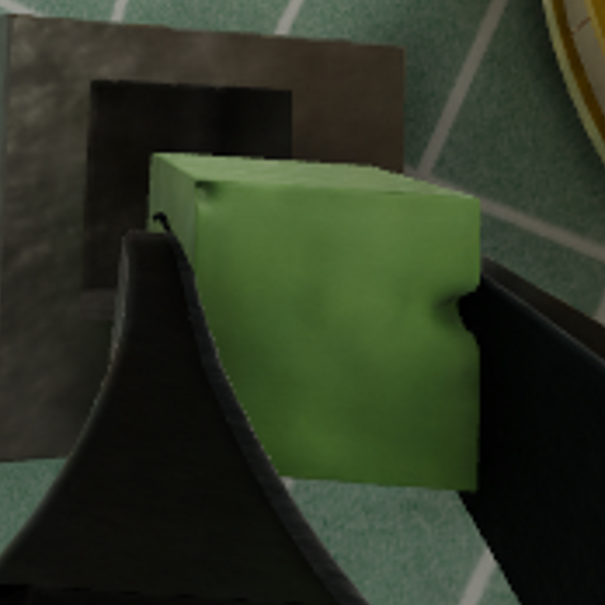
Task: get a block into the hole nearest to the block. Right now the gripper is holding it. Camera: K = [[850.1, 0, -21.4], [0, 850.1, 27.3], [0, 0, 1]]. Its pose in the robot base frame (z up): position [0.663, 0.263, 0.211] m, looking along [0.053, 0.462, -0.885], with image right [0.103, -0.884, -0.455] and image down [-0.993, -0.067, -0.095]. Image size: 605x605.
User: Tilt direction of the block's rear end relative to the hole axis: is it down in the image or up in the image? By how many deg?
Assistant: Down, 5.8 degrees
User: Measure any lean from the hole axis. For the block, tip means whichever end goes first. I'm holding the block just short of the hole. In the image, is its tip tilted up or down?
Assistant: Up
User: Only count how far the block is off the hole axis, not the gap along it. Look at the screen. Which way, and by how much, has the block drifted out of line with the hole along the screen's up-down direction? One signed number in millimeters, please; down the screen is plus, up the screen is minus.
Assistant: +7 mm
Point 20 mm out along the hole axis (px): (269, 221)
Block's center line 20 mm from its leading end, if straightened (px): (348, 305)
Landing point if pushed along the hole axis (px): (226, 260)
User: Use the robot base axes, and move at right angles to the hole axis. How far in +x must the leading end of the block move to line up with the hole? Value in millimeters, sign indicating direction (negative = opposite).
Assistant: +9
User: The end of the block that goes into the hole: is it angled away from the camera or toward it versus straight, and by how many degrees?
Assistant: Away from the camera, 16.6°
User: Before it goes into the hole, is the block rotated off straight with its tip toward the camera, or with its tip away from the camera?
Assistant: It's rotated with its tip away from the camera.
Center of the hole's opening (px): (193, 200)
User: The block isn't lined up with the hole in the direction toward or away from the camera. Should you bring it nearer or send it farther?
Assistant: Nearer
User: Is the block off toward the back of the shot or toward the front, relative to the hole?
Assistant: Toward the back
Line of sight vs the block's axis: 21.3 degrees
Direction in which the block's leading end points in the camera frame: [0.01, 0.05, 1.00]
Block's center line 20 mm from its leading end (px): (305, 307)
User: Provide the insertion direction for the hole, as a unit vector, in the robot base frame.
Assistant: [-0.03, 0.70, -0.72]
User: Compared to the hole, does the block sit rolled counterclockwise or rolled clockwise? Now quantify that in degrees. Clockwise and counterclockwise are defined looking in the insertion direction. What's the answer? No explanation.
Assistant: Clockwise, 0.4 degrees
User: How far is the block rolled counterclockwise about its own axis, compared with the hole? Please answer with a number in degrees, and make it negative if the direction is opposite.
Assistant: -0.4
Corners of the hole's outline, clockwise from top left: (89, 78), (295, 89), (289, 316), (79, 323)
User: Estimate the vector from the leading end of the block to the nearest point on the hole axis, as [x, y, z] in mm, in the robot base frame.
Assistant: [9.2, 5.1, 4.6]
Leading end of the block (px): (256, 271)
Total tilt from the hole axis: 17.5 degrees
